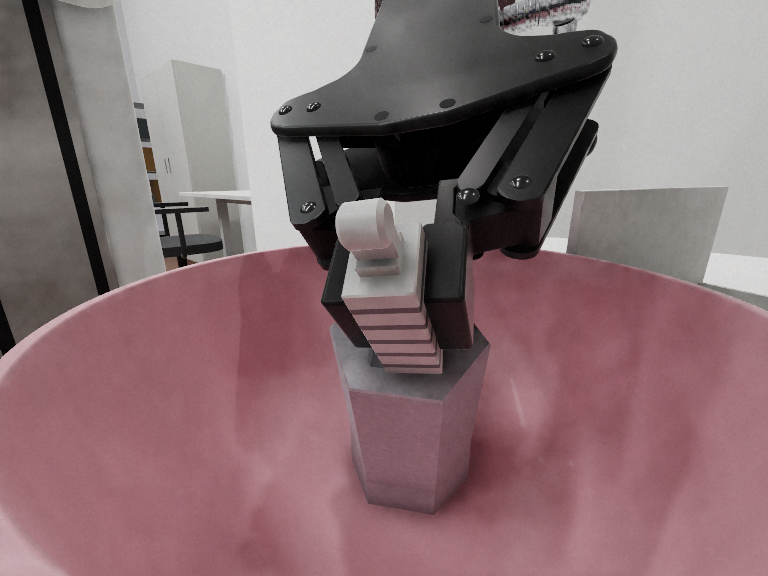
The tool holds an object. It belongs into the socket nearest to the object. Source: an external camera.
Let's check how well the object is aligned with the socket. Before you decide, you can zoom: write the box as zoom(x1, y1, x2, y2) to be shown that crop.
zoom(140, 10, 550, 420)
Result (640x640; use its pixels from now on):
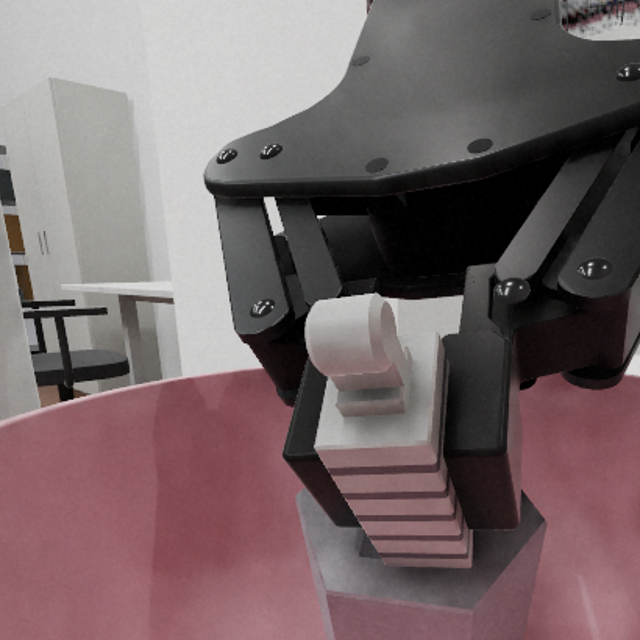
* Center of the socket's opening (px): (415, 506)
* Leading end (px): (432, 500)
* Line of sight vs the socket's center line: 43°
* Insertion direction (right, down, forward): [0.06, 0.77, 0.64]
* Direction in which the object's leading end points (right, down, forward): [0.28, 0.51, 0.81]
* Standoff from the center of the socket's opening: 4.9 mm
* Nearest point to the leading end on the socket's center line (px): (415, 484)
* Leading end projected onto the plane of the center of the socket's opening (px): (432, 522)
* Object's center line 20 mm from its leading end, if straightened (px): (432, 386)

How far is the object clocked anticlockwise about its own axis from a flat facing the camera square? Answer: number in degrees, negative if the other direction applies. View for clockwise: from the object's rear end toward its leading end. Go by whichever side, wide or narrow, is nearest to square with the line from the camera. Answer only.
-27

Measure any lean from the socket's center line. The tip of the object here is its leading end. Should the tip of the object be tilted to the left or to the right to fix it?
The tip should be tilted to the left.

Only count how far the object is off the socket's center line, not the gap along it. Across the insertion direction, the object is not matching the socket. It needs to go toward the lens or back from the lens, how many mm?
Back from the lens, 3.3 mm.

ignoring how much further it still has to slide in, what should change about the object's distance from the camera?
make it farther

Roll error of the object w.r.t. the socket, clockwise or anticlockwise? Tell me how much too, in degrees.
1° anticlockwise

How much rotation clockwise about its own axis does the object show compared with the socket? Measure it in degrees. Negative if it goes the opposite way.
-1

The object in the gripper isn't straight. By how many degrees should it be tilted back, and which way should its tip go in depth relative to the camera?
18°, tip toward the camera
